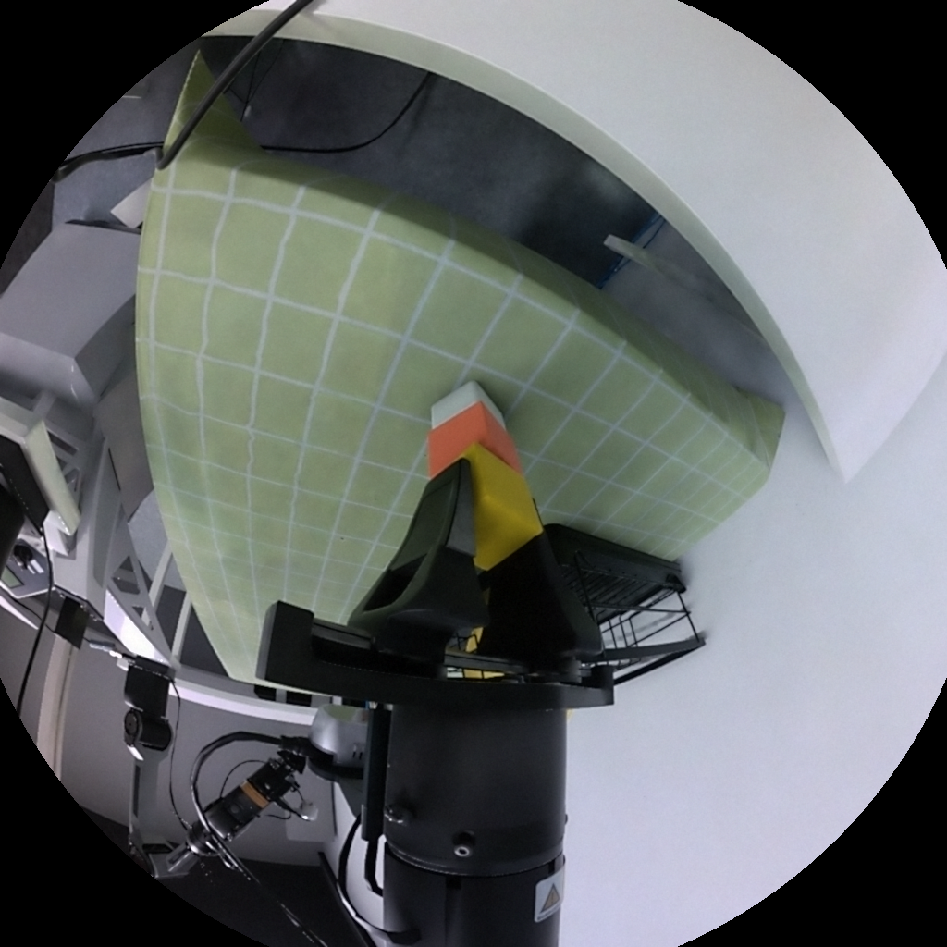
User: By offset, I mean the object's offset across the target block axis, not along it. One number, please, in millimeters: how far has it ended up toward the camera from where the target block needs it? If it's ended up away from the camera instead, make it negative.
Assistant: +4 mm

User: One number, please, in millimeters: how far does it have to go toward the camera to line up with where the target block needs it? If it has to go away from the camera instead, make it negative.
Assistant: -4 mm

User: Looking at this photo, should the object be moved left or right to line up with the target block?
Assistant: It should be moved right.

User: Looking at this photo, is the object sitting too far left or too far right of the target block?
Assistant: It's sitting too far left.

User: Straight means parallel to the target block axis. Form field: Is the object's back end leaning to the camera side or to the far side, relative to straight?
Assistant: The back end leans 6° to the camera side.

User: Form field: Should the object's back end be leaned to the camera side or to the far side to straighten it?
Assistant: The back end should be leaned 6° to the far side.

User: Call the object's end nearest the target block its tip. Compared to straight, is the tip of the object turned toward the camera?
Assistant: No

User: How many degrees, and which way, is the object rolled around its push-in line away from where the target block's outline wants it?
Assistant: 12° counterclockwise.

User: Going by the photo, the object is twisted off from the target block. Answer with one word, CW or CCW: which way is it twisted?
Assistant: CCW

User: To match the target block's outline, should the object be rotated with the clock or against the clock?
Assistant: with

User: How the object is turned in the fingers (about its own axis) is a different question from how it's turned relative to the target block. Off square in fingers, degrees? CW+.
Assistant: +5°
